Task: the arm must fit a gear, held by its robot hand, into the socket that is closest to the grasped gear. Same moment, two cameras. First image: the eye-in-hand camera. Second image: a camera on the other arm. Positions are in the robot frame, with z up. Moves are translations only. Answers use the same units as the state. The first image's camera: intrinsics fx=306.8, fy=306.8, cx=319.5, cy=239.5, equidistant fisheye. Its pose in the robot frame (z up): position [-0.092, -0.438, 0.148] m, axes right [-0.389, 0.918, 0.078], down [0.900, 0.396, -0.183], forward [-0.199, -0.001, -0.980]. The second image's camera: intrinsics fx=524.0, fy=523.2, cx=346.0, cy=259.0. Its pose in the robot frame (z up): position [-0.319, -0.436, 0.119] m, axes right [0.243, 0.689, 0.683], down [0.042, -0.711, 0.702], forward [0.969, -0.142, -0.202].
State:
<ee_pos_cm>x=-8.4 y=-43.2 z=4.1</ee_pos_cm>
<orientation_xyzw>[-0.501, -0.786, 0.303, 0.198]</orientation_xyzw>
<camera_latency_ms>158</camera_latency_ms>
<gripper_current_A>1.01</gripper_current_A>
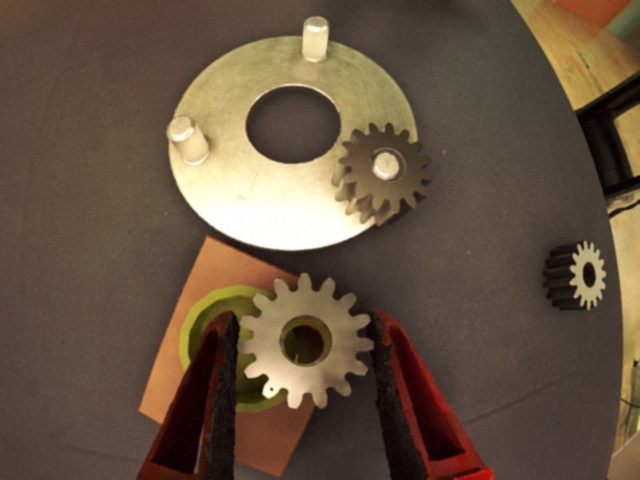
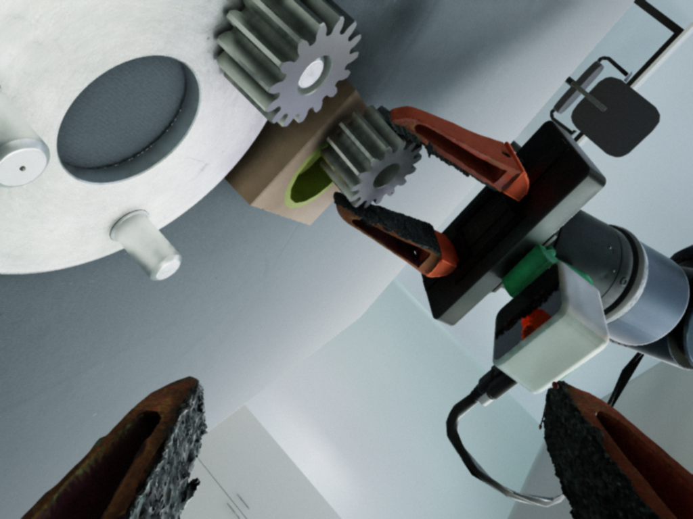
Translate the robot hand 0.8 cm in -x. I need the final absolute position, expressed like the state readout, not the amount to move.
x=-9.2 y=-43.2 z=4.1
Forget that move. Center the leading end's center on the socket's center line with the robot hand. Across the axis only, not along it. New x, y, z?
x=-7.0 y=-45.3 z=4.1
